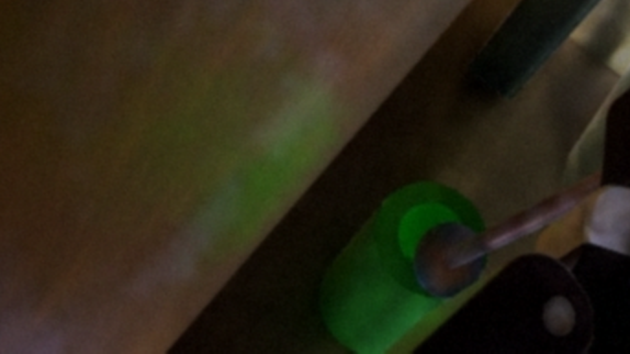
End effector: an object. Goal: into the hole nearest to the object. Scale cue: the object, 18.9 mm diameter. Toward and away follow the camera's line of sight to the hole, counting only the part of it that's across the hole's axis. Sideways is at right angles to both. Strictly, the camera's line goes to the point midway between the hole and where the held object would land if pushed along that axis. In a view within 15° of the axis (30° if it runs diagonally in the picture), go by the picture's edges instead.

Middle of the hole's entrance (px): (434, 237)

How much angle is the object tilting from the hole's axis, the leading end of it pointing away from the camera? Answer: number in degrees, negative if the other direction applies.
11

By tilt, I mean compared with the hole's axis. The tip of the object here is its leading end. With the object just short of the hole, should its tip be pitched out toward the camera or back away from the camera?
Out toward the camera
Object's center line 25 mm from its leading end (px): (489, 239)
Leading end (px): (447, 260)
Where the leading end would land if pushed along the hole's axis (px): (440, 267)

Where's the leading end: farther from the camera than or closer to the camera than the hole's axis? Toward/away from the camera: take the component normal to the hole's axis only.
Closer

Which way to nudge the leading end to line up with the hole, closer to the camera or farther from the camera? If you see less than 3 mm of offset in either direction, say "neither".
Farther
